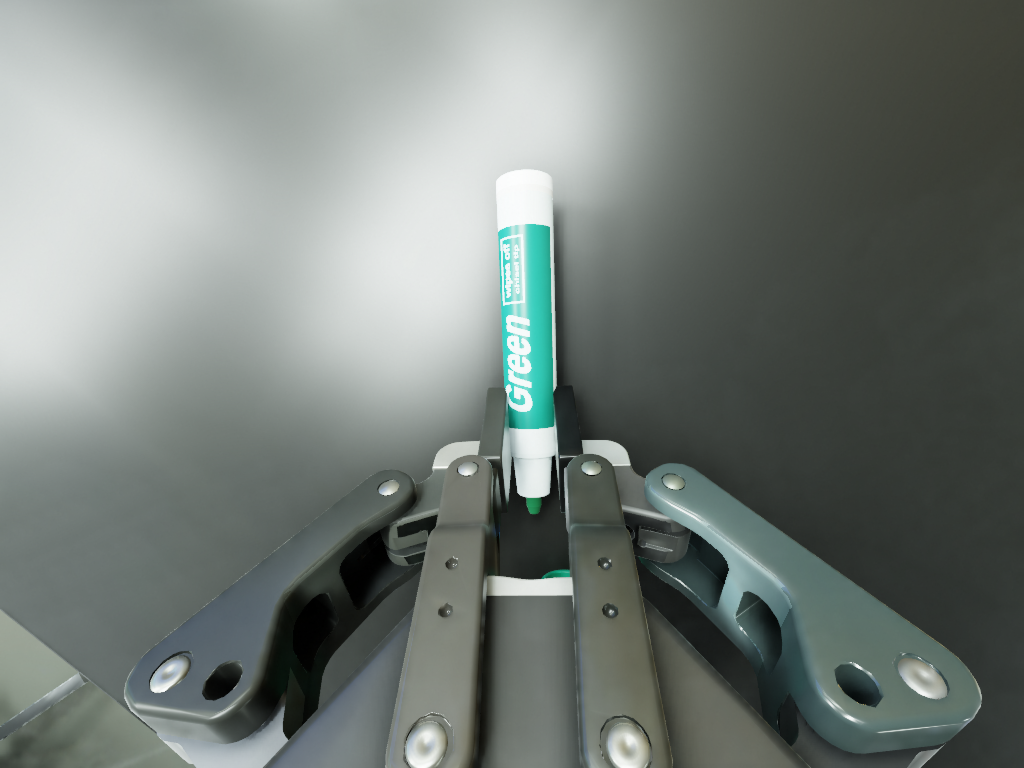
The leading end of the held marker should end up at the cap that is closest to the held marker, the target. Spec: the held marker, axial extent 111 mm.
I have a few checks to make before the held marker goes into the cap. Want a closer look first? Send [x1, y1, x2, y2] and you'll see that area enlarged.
[370, 360, 660, 650]
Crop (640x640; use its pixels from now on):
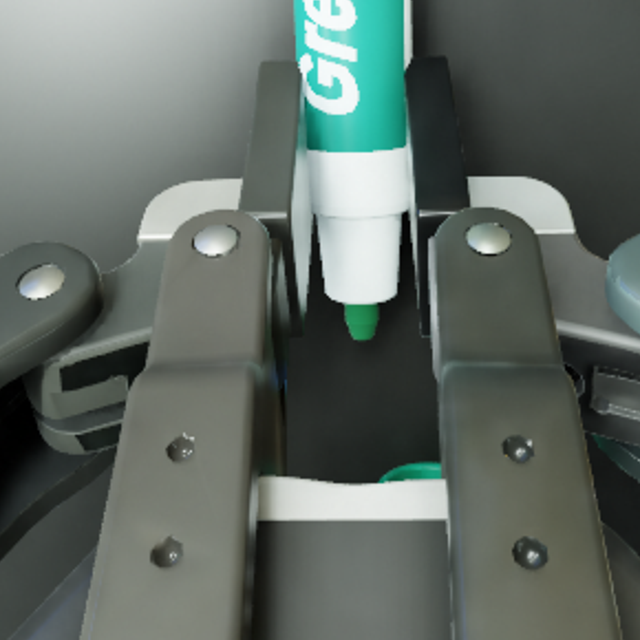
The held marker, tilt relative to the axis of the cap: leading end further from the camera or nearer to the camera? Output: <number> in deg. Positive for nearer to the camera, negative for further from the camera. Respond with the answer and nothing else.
-1
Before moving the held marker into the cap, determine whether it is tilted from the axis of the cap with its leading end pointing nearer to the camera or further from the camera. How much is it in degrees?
1° further
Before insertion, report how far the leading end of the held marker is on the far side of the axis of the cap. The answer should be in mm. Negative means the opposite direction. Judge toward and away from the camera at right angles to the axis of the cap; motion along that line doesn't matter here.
-2.5
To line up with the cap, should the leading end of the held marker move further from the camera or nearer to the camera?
further
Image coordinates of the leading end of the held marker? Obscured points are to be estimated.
(362, 337)
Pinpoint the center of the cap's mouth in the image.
(427, 485)
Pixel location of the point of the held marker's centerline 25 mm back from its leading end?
(357, 179)
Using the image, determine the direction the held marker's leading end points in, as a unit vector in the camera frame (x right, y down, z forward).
[0.03, 1.00, 0.06]
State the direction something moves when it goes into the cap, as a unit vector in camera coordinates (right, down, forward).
[0.05, 1.00, 0.04]
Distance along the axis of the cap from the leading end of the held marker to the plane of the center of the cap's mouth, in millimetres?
24.9 mm
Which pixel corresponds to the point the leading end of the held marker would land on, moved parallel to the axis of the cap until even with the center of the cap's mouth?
(370, 494)
